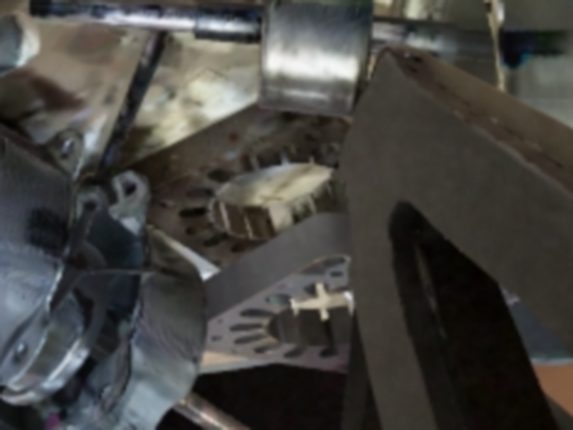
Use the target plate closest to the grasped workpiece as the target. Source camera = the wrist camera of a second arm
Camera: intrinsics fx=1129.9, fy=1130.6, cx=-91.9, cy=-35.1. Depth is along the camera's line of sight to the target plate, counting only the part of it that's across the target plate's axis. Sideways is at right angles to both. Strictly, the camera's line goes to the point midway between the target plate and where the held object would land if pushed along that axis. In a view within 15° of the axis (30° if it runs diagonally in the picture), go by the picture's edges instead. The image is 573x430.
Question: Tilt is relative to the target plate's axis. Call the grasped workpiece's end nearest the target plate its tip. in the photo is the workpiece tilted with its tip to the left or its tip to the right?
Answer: right
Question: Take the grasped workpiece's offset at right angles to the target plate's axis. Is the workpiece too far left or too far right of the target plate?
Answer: right
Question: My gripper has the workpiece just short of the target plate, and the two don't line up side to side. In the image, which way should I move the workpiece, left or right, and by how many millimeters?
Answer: Left, 7.9 mm
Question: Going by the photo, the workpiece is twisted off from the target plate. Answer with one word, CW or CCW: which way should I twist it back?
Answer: CW
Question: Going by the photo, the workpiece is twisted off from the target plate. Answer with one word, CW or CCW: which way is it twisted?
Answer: CCW
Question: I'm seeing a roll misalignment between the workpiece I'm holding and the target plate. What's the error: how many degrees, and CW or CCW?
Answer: 23° CCW
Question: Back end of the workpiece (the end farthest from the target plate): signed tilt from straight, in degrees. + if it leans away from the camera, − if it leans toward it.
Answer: 5°
